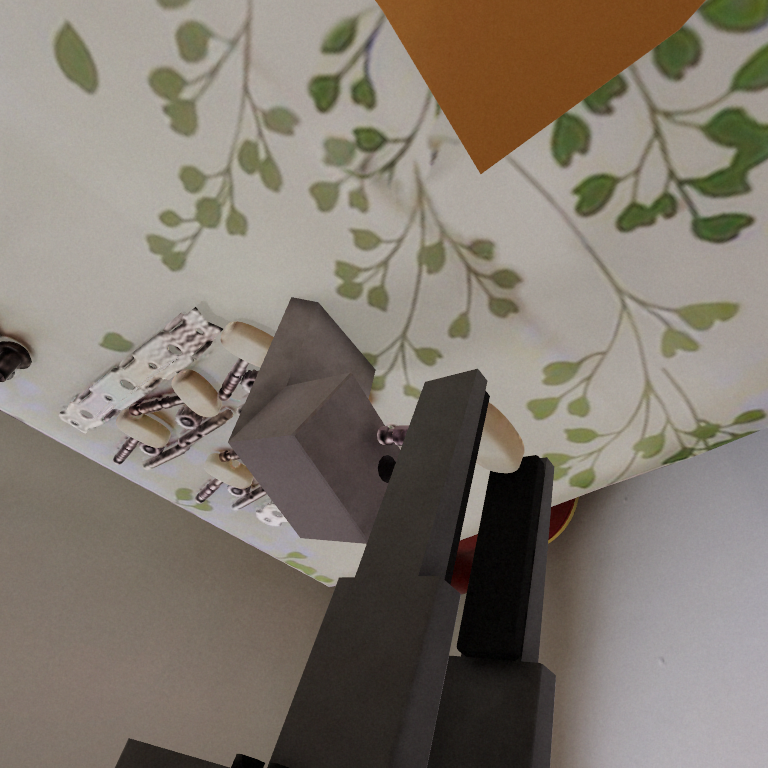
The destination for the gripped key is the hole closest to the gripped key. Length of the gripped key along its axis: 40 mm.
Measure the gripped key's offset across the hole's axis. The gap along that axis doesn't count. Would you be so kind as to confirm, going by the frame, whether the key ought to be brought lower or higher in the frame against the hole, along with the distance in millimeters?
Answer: Lower, 8.9 mm
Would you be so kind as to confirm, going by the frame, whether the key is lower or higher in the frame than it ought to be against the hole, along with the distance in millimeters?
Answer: Higher, 8.9 mm
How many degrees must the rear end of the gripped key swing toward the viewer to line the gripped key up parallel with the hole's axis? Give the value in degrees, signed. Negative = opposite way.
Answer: 1
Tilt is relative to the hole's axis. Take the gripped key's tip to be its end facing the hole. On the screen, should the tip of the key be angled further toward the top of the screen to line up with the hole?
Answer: No
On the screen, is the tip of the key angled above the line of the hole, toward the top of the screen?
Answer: Yes
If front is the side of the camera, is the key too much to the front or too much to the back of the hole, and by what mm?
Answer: Too much to the front, 1.6 mm.
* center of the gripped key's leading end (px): [383, 435]
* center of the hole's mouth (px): [387, 468]
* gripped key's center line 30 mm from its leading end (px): [476, 435]
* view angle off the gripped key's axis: 46°
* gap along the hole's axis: 0.9 mm
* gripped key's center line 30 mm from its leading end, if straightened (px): [475, 426]
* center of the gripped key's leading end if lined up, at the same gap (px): [390, 468]
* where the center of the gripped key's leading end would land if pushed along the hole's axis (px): [381, 435]
